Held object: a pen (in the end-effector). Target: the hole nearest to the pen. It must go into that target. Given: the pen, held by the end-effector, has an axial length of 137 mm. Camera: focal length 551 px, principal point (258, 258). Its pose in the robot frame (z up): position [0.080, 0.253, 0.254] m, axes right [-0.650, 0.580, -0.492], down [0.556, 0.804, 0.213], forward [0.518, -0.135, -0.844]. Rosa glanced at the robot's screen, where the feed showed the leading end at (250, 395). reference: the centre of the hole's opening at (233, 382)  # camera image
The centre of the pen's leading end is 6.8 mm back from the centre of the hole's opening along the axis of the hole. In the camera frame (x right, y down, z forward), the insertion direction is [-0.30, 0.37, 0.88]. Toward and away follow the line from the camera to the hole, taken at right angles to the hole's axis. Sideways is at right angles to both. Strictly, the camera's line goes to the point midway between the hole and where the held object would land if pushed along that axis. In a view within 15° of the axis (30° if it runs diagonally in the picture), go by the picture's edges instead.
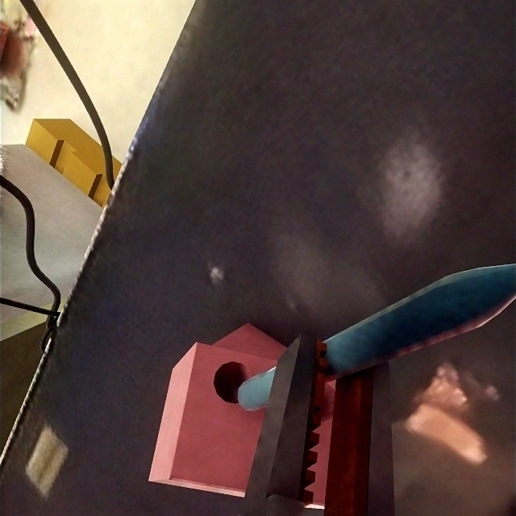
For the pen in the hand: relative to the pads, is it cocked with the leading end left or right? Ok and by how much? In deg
left, 1 deg

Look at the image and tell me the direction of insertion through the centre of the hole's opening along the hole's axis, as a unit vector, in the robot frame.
[0.86, 0.00, -0.52]

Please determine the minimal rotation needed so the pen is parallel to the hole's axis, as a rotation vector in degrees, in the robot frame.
[0, 0, 1]

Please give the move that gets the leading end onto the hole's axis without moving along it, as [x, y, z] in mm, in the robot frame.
[0.0, -7.3, 0.0]

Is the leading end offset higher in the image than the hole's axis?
no

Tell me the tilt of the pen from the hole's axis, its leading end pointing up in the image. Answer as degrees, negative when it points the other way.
1

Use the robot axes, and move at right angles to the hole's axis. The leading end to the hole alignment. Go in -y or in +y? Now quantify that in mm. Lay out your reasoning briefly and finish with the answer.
Move down in the image ≈ -7.3 mm, along [0.06, 0.99, 0.10]
Move away from the camera ≈ -0.9 mm, along [-0.51, 0.12, -0.85]
y: -7.3 × 0.99 + -0.9 × 0.12 = -7.3 mm
Answer: -y, 7.3 mm

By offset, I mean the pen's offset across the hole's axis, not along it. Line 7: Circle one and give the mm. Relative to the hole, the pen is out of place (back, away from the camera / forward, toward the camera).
Back, away from the camera, 0.9 mm

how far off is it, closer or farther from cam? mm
farther, 0.9 mm

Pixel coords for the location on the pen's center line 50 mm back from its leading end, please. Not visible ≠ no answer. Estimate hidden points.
(303, 372)

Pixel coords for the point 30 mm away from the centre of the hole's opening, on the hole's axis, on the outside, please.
(258, 366)

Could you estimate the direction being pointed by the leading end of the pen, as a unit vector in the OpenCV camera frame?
[-0.31, 0.35, 0.88]

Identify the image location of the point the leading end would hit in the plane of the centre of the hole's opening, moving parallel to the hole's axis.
(245, 398)
